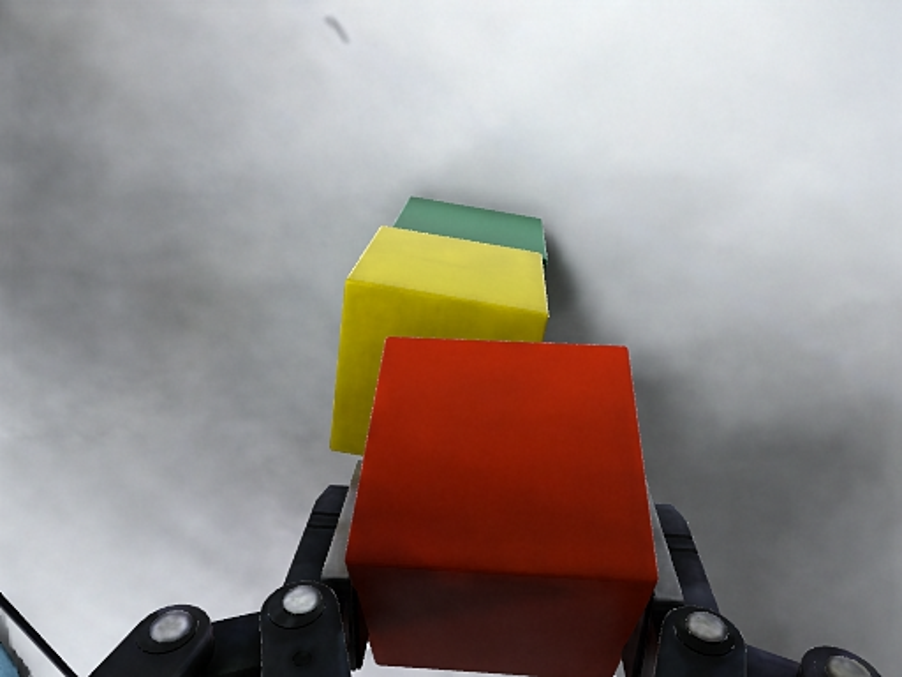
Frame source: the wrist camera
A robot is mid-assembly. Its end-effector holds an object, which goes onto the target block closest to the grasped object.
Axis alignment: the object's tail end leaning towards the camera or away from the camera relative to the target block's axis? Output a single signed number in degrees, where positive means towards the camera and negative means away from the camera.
-23

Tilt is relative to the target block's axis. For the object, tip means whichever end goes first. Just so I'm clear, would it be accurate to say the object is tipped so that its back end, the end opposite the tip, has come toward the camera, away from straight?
No

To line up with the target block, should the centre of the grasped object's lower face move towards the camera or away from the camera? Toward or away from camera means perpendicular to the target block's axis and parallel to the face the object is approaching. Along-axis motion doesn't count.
away

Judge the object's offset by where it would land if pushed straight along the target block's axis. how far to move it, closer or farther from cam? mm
farther, 4.2 mm

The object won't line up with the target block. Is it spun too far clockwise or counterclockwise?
It's spun 8° too far counterclockwise.

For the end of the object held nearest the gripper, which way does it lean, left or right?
right

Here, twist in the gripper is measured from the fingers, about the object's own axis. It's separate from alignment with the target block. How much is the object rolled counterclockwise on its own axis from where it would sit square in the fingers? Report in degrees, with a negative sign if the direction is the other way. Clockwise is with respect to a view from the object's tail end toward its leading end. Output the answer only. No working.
+1

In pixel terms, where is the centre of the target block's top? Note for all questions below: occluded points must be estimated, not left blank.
(432,387)

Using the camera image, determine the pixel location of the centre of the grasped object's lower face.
(501,411)

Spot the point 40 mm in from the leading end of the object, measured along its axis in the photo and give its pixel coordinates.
(496,581)

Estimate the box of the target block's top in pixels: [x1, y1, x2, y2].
[327, 278, 551, 484]

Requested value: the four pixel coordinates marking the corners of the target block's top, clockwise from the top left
(343,278), (551,314), (511,484), (327,452)

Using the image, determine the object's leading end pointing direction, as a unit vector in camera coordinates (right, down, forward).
[0.07, -0.73, 0.68]

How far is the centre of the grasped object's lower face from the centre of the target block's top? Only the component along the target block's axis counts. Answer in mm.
14.6 mm

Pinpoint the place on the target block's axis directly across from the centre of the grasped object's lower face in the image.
(425,417)

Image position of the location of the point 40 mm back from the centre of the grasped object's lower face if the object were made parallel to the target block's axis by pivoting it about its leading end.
(498,526)

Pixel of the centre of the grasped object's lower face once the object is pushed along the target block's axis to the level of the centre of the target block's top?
(502,382)
